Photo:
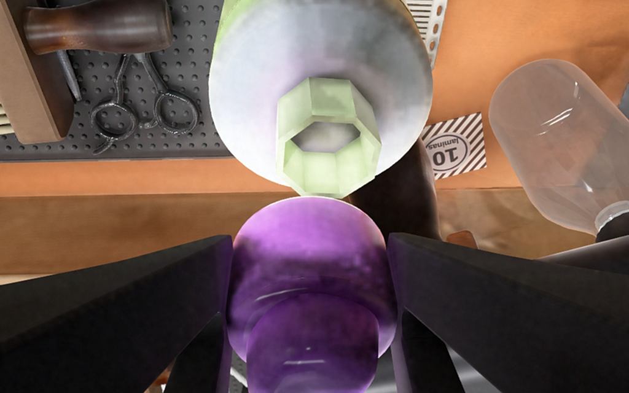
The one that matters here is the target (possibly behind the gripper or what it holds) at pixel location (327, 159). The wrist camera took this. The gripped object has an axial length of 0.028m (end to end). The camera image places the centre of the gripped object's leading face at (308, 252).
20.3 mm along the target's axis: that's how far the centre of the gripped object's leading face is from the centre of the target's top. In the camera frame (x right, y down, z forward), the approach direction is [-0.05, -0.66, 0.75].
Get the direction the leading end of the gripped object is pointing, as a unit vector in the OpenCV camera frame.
[-0.04, -0.62, 0.78]
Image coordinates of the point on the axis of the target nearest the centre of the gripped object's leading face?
(335, 230)
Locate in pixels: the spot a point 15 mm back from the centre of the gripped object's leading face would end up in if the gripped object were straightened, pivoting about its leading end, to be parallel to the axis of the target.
(312, 322)
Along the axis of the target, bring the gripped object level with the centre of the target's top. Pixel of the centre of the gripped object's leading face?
(305, 181)
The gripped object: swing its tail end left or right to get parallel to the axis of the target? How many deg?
0°
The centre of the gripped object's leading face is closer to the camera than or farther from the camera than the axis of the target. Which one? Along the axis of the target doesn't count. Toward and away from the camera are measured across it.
farther
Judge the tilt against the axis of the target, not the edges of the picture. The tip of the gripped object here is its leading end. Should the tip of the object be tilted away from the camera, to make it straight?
No
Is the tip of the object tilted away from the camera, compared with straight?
Yes
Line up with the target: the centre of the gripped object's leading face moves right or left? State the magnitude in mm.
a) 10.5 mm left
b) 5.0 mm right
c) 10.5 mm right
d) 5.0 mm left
b
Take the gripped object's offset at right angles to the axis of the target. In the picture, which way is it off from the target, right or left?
left
